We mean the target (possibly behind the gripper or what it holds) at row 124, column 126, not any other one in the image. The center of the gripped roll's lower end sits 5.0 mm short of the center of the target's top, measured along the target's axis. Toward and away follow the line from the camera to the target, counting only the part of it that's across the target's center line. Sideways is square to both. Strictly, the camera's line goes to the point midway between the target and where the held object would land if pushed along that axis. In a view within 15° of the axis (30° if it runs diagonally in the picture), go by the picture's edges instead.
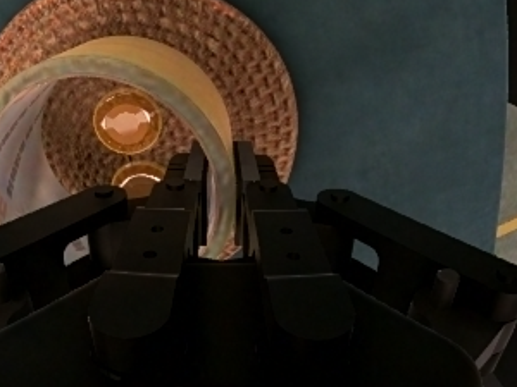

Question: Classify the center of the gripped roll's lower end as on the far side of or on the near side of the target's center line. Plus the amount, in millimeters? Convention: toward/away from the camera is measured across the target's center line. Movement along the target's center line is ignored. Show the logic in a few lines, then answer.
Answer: Leading end at (125, 141), target at (126, 124)
Gap along the axis ≈ 5.0 mm
Pushed straight on, it lands at (127, 137)
Its miss has a component of 11.3 px to the far side
Scale that way ≈ 2.14 px/mm
Offset = 11.3 / 2.14 = 5.3 mm
So: Far side, 5.3 mm
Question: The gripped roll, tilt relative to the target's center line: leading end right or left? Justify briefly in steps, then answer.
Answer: Leading end at (125, 141)
30 mm back along its center line: (109, 169)
If it were straight, that would be at (116, 173)
The difference has a component of 7.3 px left
At about 2.76 px/mm, that's 7.3 / 2.76 = 2.6 mm
Its rear end leans asin(2.6 / 30) = 5° that way, so its leading end points right
So: Right
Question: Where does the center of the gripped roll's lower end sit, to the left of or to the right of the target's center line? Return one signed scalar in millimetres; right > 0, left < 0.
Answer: 2.1
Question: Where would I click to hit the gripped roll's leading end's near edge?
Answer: (161, 42)
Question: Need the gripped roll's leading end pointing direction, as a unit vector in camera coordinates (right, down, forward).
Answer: [-0.03, -0.26, 0.97]
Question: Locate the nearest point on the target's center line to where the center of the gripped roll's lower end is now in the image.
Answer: (124, 128)
